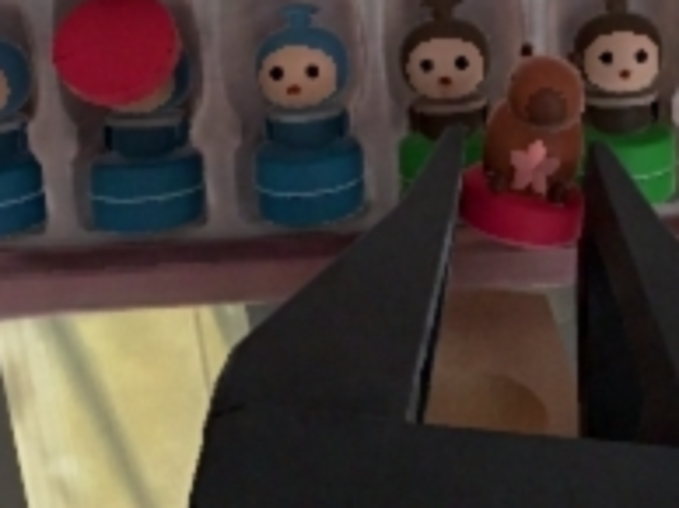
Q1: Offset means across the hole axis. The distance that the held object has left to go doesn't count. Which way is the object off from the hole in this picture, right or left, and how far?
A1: Right, 3.0 mm
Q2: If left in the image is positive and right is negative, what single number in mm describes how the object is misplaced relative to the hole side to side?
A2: -3.0 mm
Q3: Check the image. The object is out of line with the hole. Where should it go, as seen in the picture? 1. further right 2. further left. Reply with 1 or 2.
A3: 2
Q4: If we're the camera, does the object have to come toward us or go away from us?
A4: toward us
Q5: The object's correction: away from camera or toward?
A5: Toward the camera.
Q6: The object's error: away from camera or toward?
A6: Away from the camera.
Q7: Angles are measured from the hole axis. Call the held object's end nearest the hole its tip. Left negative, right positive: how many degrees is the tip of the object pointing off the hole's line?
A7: -4°
